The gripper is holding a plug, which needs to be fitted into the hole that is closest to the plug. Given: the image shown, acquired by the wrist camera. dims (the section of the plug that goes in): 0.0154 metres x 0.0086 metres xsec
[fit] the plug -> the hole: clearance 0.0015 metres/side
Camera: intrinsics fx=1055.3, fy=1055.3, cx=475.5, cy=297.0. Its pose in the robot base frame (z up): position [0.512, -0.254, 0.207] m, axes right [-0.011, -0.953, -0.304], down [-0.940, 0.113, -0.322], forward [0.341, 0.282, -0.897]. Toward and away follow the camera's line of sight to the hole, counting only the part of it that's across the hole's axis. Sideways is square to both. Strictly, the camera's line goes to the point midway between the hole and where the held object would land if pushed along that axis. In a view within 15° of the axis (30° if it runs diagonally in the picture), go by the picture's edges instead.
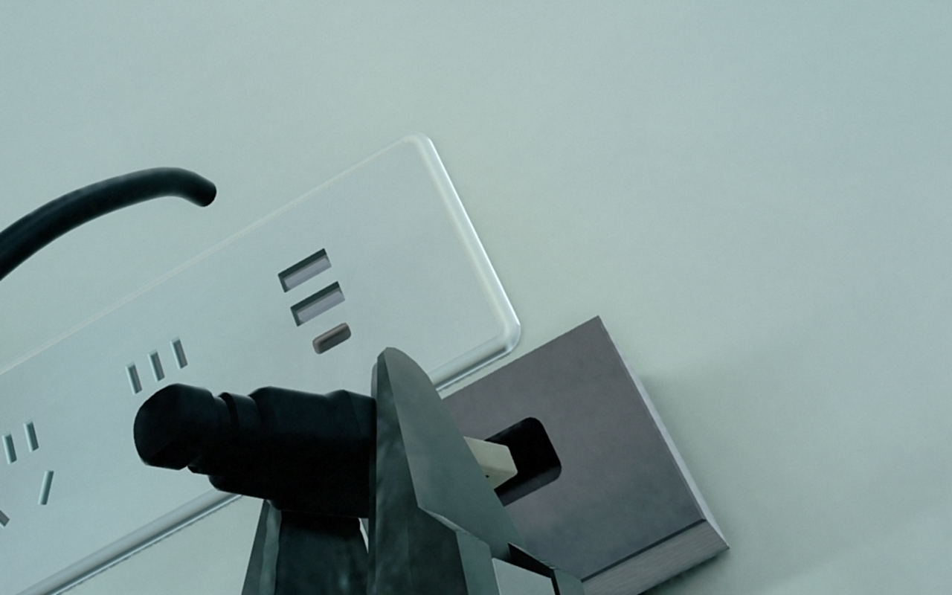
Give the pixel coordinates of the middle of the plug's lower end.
(481, 480)

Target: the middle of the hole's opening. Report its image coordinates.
(502, 468)

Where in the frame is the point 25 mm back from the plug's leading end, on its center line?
(356, 458)

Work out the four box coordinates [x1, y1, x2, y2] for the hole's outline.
[440, 412, 566, 525]

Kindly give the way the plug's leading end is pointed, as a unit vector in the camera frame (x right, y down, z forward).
[0.61, 0.24, 0.76]

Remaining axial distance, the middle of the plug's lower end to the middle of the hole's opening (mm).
27 mm

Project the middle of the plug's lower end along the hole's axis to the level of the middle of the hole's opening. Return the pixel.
(530, 507)

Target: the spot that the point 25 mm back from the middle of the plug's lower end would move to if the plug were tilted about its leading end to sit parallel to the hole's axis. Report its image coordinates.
(418, 444)

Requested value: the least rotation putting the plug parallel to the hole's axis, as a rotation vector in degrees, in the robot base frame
[20, 2, 0]

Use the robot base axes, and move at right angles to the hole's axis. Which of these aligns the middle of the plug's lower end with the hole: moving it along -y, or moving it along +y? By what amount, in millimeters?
5 mm +y

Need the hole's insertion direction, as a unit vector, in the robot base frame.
[0.00, 0.00, -1.00]

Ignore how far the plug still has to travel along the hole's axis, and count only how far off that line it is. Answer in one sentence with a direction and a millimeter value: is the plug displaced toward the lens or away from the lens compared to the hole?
It is displaced 7 mm toward the lens.

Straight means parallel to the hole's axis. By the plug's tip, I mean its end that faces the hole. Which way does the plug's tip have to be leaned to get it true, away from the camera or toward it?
Away

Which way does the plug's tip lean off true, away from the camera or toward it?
Toward

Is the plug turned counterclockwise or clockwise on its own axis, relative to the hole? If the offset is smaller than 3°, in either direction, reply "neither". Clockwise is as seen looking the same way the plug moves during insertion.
neither

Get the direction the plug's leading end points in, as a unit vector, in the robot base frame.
[0.03, -0.34, -0.94]
